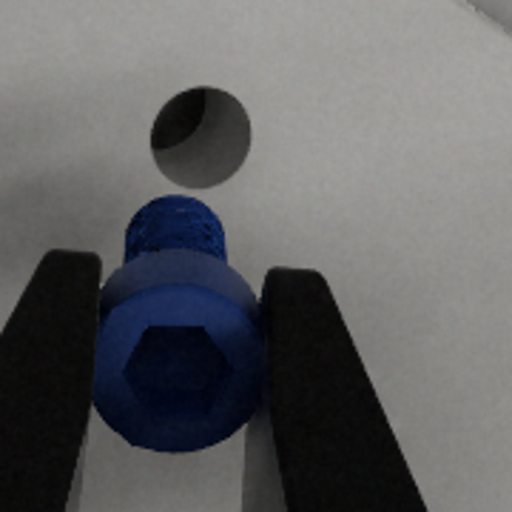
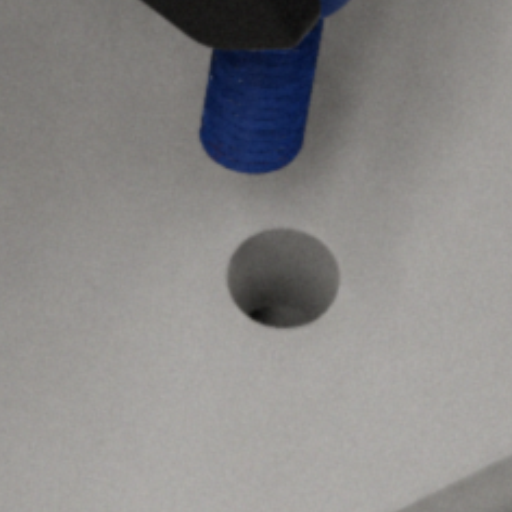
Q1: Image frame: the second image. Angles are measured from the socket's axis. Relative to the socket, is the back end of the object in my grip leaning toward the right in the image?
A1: Yes
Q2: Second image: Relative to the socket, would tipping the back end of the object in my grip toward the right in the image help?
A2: No
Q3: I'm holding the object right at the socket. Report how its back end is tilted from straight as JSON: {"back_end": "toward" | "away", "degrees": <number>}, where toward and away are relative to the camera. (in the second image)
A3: {"back_end": "away", "degrees": 15}
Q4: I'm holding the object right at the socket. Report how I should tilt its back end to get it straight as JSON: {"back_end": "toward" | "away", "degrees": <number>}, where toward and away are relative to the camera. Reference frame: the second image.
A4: {"back_end": "toward", "degrees": 15}
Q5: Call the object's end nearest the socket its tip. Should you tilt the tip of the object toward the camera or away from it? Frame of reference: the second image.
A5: away
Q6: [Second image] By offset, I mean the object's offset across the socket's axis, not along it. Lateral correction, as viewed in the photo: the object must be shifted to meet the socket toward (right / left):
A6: Right
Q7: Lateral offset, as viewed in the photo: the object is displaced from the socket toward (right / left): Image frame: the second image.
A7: Left
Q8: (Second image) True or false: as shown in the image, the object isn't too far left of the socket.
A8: False
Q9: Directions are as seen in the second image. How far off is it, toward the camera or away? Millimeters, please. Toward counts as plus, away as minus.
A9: -7 mm
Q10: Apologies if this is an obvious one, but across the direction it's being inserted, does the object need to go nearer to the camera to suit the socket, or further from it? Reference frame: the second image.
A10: nearer
